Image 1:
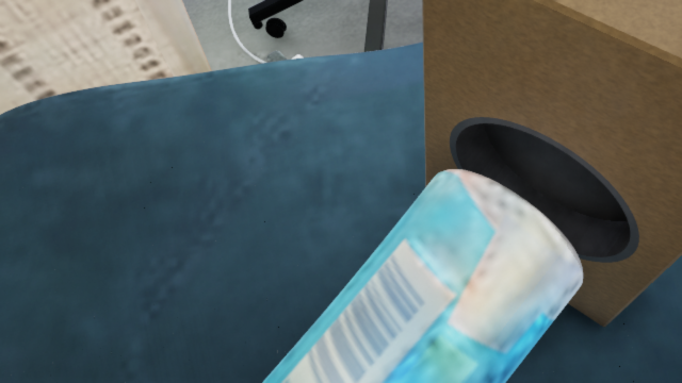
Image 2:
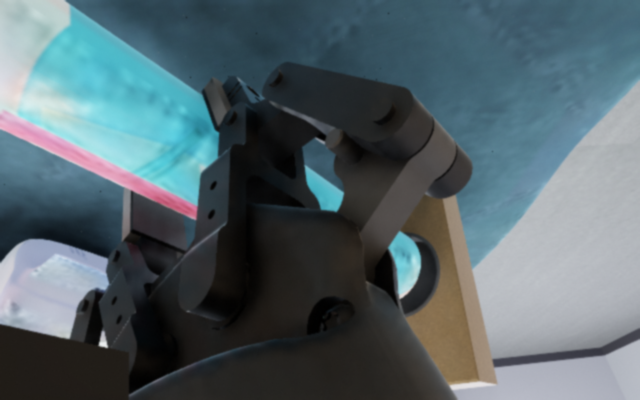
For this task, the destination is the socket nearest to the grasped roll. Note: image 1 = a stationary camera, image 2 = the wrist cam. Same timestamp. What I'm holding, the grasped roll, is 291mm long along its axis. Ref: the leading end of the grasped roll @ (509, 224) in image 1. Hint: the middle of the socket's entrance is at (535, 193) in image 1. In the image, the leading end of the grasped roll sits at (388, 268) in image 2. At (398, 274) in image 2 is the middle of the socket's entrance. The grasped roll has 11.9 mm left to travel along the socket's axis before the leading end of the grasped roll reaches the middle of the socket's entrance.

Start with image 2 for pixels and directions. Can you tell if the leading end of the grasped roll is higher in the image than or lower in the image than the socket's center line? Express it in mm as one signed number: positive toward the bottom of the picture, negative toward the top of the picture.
-0.3
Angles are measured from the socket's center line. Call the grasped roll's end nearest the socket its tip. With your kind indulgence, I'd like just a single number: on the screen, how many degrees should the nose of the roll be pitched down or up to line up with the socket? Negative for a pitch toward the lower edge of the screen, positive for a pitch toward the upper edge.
+4°
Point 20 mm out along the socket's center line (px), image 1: (493, 247)
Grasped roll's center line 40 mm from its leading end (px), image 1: (414, 340)
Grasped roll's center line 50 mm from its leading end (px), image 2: (336, 239)
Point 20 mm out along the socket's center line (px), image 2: (379, 265)
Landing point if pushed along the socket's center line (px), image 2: (399, 273)
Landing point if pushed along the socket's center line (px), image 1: (533, 191)
